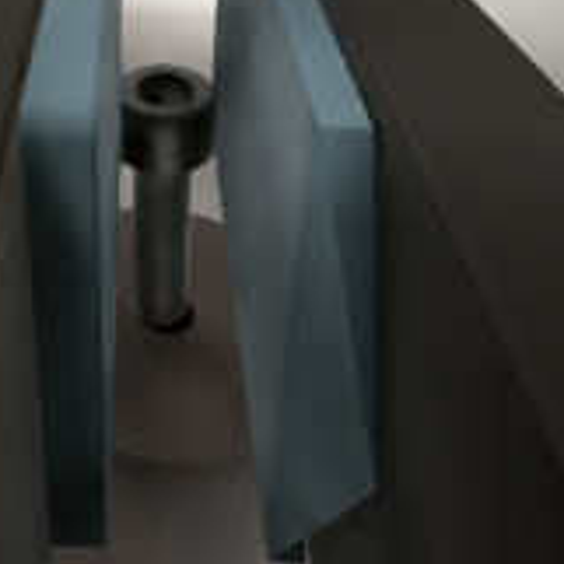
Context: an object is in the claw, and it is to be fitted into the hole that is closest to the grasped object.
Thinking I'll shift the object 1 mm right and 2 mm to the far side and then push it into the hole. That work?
Not yet. Tilt the object's back end 4° right and 5° to the far side, pivoting on its leading end. Then make that move, and slide it straight in.
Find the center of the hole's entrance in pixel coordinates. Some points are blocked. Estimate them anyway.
(165, 310)
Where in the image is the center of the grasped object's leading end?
(159, 305)
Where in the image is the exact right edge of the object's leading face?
(187, 309)
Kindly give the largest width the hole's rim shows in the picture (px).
61 px
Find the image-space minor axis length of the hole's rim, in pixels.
44 px
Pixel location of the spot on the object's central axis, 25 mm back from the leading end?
(163, 98)
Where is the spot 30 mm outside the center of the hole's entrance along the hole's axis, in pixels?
(197, 56)
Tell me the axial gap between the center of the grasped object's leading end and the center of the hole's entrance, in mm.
3 mm
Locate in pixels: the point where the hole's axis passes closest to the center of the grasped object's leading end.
(167, 291)
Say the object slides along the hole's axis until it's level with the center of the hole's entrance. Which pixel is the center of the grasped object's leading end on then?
(157, 325)
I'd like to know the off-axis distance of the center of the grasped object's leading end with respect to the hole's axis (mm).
2 mm
